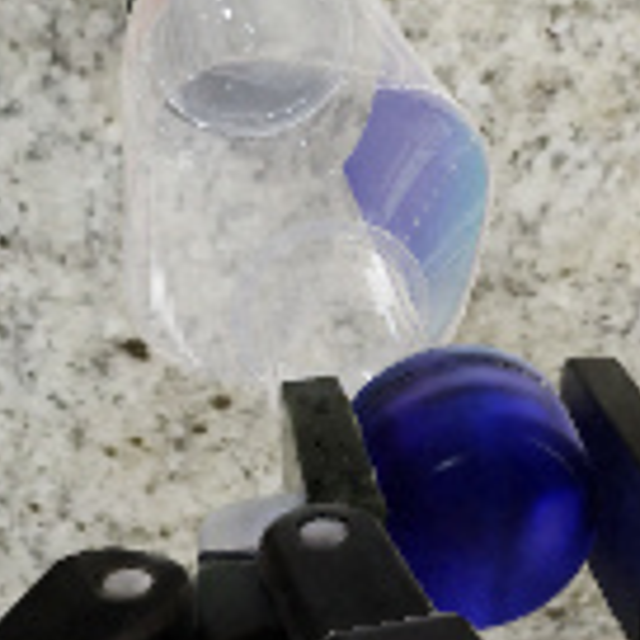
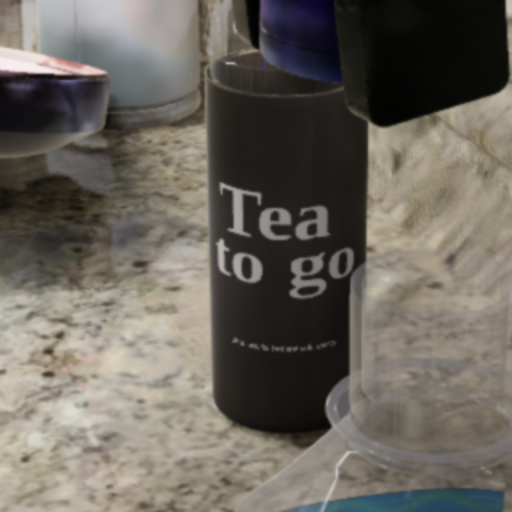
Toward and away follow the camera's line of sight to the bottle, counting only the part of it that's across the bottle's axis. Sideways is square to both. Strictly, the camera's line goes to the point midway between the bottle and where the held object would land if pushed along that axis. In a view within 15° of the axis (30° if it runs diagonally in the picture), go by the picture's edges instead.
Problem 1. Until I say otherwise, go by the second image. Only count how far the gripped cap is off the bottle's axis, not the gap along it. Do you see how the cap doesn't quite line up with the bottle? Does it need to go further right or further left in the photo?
It needs to go further right.
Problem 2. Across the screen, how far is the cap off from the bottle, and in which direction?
10.5 mm to the left
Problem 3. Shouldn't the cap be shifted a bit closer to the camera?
Yes
